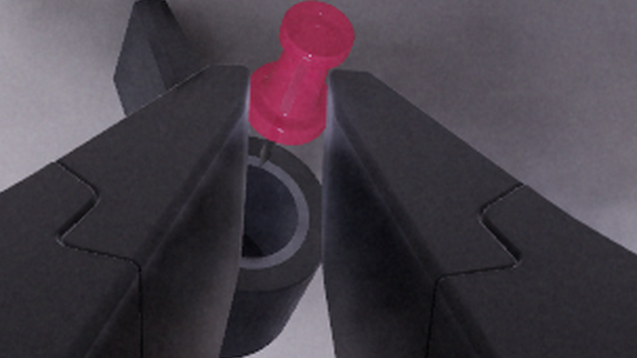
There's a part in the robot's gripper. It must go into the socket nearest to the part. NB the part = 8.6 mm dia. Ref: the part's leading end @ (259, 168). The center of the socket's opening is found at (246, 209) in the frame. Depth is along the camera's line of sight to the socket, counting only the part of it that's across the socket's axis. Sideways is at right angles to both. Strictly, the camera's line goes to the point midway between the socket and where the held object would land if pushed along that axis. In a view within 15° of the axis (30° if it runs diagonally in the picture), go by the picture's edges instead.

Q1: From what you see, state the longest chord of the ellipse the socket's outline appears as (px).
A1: 108
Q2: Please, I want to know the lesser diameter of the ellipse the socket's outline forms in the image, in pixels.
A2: 91
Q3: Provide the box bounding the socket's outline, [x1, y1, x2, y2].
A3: [193, 163, 298, 258]
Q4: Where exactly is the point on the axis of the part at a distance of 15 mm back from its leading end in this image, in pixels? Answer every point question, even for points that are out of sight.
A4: (296, 82)
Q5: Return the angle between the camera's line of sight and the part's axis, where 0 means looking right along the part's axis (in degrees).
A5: 35
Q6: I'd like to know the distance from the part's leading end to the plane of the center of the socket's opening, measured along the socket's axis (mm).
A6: 14.8
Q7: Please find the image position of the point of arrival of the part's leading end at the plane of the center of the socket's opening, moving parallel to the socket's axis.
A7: (227, 239)
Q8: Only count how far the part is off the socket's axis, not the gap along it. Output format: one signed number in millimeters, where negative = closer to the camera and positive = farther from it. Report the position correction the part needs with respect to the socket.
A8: 4.5
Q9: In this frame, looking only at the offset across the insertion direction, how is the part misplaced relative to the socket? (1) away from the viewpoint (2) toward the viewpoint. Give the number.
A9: 2
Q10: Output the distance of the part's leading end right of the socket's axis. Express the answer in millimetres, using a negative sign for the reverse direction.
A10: -0.5
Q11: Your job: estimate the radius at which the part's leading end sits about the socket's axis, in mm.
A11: 4.6
